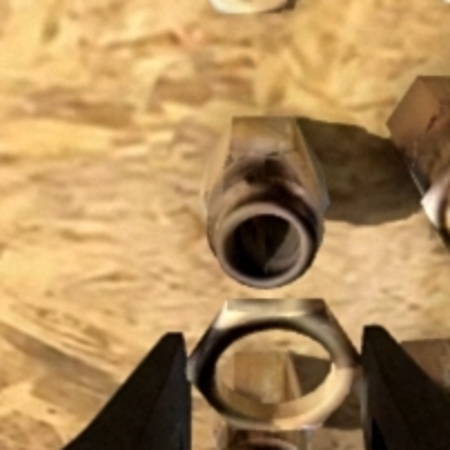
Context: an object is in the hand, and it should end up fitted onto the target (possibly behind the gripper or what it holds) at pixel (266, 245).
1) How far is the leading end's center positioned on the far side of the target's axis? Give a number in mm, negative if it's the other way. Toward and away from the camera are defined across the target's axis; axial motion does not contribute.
2
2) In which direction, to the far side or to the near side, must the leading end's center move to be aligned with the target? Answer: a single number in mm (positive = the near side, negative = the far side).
2
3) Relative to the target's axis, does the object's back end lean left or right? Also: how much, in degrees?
1 degree left
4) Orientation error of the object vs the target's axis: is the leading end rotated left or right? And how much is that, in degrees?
1 degree right
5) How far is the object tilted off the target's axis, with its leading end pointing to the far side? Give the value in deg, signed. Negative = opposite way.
-2
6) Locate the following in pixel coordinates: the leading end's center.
x=274, y=361
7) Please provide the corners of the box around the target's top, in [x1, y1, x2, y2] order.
[213, 198, 317, 289]
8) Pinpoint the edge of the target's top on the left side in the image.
x=213, y=248
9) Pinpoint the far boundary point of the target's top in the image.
x=268, y=289
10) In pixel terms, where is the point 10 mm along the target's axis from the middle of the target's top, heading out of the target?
x=267, y=271
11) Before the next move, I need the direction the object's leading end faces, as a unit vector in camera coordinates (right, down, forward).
[-0.03, -0.50, 0.87]
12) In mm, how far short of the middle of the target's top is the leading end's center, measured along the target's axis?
35 mm
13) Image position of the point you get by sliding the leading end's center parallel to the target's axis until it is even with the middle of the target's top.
x=269, y=253
